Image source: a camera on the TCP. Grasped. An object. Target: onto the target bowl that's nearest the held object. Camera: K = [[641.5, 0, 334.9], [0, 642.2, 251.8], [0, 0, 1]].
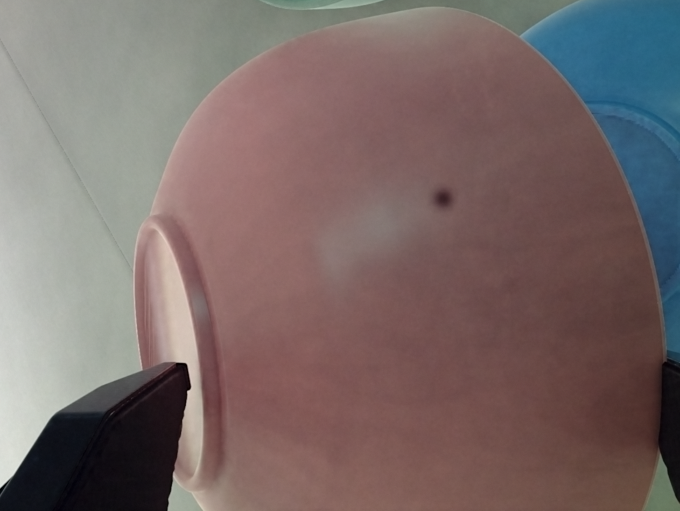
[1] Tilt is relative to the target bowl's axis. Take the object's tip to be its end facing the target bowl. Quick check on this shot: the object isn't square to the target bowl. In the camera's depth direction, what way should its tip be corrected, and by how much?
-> Away from the camera, 21°
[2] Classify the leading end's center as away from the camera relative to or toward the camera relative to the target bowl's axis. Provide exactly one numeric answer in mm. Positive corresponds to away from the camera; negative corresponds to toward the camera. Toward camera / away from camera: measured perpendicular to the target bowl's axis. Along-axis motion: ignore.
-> 33.2
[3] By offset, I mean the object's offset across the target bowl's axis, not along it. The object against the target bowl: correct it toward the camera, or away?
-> toward the camera
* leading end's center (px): (409,307)
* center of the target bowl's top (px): (581,215)
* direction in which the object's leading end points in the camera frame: [0.88, -0.11, 0.47]
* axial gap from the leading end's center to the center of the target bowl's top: 31.2 mm
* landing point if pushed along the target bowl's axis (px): (473,290)
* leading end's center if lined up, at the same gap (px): (526,221)
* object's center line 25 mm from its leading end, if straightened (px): (341,326)
